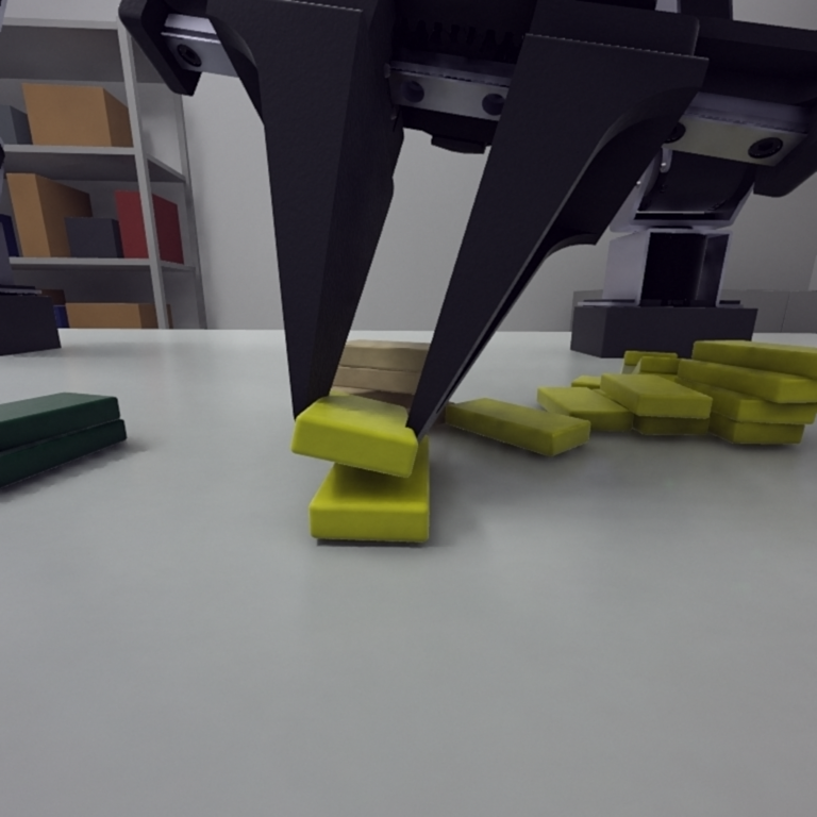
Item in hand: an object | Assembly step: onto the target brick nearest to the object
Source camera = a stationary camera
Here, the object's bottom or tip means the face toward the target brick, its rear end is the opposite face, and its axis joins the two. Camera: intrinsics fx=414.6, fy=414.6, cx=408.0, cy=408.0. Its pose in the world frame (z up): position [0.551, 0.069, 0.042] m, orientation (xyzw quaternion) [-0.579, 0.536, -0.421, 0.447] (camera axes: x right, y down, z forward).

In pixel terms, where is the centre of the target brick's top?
(379, 461)
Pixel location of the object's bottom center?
(357, 440)
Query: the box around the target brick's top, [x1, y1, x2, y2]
[301, 431, 430, 508]
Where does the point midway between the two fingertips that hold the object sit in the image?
(354, 440)
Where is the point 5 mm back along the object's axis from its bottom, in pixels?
(362, 418)
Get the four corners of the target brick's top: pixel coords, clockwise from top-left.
(350, 431), (430, 434), (426, 508), (301, 503)
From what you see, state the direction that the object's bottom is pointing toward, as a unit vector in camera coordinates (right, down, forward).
[-0.24, 0.96, 0.13]
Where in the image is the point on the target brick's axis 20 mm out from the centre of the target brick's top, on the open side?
(378, 372)
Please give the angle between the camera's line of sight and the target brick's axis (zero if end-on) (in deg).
69°
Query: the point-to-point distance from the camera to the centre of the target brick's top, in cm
9.3 cm
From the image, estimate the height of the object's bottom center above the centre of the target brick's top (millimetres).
4.6 mm
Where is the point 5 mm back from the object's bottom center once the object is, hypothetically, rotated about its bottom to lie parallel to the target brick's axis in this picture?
(357, 418)
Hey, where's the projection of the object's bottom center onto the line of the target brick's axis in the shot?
(379, 441)
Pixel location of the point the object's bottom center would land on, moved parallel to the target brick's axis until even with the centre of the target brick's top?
(358, 459)
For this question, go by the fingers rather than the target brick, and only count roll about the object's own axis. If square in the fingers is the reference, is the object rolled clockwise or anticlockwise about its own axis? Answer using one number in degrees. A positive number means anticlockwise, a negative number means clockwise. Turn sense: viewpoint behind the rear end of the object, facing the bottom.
12
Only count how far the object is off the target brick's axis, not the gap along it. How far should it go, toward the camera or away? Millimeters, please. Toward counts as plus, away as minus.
+1.4 mm
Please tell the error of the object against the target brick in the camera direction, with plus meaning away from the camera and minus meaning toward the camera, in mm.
+1.4 mm
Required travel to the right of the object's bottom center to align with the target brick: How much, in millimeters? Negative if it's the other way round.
4.8
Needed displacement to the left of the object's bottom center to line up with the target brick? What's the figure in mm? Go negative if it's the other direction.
-4.8
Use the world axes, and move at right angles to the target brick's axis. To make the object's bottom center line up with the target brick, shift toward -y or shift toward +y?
-y
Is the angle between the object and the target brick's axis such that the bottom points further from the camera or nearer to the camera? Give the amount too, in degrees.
Nearer, 5°
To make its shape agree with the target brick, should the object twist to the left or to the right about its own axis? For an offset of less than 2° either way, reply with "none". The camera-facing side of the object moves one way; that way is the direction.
Left
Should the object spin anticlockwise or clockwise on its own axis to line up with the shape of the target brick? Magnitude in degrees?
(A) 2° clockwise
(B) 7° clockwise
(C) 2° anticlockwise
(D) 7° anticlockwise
B
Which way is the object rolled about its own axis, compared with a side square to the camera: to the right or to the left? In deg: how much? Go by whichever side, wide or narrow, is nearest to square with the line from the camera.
Left, 1°
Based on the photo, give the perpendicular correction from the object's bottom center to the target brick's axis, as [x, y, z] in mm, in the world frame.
[-0.6, -5.0, 0.0]
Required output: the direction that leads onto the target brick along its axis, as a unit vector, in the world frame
[0.00, 0.00, -1.00]
